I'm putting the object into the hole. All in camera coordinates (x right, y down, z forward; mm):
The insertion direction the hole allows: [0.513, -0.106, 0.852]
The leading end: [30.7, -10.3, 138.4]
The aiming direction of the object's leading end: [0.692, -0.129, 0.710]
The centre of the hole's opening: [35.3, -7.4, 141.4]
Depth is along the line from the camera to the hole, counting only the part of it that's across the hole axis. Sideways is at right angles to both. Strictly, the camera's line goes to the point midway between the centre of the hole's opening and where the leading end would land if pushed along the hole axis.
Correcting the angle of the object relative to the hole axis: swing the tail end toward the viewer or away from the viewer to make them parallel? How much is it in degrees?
Toward, 13°
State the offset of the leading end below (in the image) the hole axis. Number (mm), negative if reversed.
-3.6
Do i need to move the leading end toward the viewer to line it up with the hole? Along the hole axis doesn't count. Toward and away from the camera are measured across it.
Yes
